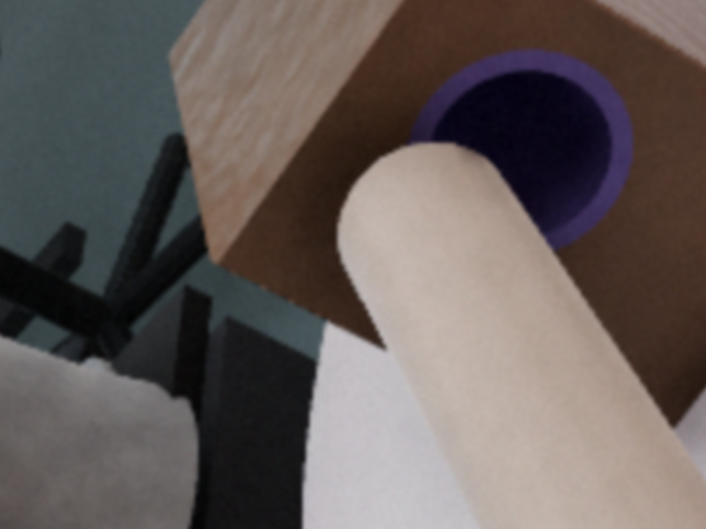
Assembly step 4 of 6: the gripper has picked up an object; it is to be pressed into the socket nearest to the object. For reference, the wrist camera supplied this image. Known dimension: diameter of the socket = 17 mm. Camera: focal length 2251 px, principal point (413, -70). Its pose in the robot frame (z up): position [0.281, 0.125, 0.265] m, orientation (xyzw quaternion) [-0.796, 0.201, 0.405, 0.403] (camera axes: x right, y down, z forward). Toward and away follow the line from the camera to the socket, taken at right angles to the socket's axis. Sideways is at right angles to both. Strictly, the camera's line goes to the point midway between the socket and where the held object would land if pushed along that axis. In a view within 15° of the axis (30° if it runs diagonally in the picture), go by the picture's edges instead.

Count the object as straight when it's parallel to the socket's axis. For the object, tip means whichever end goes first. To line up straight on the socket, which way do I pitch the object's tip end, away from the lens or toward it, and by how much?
Away from the lens, 4°

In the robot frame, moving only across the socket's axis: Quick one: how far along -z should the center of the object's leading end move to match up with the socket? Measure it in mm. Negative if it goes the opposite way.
6

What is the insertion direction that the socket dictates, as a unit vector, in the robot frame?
[-0.32, 0.95, 0.00]

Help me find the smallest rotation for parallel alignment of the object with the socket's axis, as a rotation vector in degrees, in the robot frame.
[-6, -2, -2]

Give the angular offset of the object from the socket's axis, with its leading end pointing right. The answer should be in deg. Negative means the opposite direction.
-5

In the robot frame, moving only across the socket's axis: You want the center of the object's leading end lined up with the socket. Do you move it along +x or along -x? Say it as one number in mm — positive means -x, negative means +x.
-8
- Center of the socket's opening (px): (519, 156)
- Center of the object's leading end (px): (418, 212)
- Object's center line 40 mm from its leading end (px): (575, 481)
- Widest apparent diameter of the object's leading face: 172 px
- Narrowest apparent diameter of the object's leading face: 142 px
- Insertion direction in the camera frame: [-0.18, -0.36, 0.92]
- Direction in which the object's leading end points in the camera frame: [-0.29, -0.38, 0.88]
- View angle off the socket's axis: 30 deg
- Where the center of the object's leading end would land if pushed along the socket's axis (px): (411, 196)
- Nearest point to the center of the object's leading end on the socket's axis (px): (527, 172)
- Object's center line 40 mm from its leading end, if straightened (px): (520, 473)
